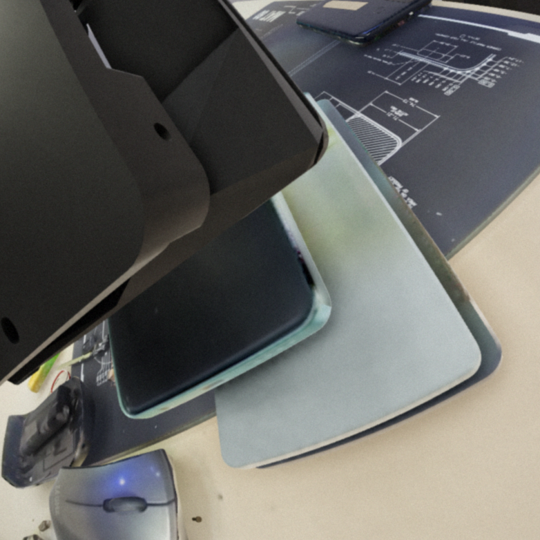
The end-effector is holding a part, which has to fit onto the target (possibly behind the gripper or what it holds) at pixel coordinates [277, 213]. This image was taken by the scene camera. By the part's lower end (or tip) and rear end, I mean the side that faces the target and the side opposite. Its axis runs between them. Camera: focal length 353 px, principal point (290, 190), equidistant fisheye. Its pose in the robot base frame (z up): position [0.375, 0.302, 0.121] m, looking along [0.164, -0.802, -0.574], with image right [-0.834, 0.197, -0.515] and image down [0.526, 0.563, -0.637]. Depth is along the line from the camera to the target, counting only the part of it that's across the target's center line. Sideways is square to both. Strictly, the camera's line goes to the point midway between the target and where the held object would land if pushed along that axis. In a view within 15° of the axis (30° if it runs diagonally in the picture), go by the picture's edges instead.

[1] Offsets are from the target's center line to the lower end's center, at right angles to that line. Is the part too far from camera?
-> Yes
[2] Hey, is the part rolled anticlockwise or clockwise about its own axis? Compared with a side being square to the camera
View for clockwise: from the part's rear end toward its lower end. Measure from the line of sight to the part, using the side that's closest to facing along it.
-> Clockwise
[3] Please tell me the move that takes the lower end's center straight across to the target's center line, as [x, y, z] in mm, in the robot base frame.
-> [-28.9, 18.7, 0.0]
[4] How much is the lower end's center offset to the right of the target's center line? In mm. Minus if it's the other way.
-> -19.9
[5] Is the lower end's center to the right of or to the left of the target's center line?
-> Left
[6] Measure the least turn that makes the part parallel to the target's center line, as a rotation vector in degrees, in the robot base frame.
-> [16, -5, 0]
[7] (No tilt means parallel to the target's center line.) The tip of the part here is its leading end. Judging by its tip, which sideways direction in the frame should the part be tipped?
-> Left
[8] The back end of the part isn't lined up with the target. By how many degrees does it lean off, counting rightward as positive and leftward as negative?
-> -11°
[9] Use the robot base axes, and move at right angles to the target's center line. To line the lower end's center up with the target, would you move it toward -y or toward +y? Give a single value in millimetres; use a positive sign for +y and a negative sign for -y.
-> 18.7
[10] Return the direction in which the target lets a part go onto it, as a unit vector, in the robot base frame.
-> [0.00, 0.00, -1.00]
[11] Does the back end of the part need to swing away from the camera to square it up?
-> Yes
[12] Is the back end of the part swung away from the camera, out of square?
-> No
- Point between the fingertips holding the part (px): (168, 173)
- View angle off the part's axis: 58°
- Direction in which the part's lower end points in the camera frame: [0.52, 0.41, 0.75]
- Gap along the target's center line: 28.2 mm
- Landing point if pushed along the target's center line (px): (216, 221)
